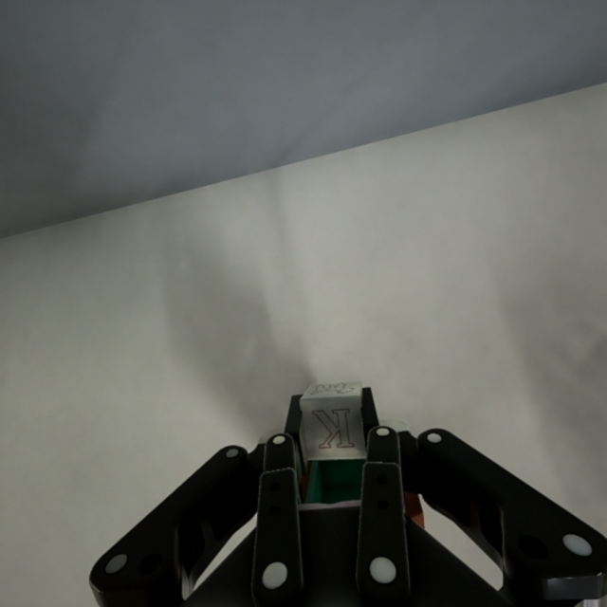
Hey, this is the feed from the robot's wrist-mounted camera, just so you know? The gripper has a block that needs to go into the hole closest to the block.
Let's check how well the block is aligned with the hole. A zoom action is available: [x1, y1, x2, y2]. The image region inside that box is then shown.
[250, 350, 460, 560]
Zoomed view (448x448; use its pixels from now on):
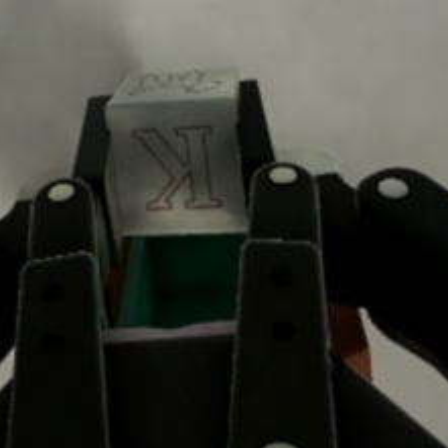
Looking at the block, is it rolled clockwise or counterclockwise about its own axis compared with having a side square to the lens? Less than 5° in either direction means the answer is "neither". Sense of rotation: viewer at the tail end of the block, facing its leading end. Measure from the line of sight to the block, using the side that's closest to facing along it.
Clockwise
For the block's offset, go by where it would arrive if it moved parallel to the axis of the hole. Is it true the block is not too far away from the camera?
No
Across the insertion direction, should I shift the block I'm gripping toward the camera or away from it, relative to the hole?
I should shift it toward the camera.
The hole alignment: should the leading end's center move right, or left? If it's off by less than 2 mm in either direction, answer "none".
none
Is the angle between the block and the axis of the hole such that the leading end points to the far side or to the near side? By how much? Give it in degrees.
12° to the near side
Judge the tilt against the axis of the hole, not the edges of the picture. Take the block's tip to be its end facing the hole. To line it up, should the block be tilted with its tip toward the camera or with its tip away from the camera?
Tilt it 12° with its tip away from the camera.
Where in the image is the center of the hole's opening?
(203, 278)
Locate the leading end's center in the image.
(191, 206)
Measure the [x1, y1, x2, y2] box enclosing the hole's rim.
[131, 232, 277, 332]
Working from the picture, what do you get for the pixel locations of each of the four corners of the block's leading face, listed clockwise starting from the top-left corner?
(141, 183), (254, 178), (252, 233), (119, 237)
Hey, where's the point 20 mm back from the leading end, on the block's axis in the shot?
(181, 125)
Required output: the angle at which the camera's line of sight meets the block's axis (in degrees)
67
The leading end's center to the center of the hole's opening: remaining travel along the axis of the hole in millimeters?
12.0 mm
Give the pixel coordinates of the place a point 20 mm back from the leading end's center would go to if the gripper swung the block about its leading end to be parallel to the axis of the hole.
(181, 132)
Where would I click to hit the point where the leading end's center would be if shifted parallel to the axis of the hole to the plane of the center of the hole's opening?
(197, 249)
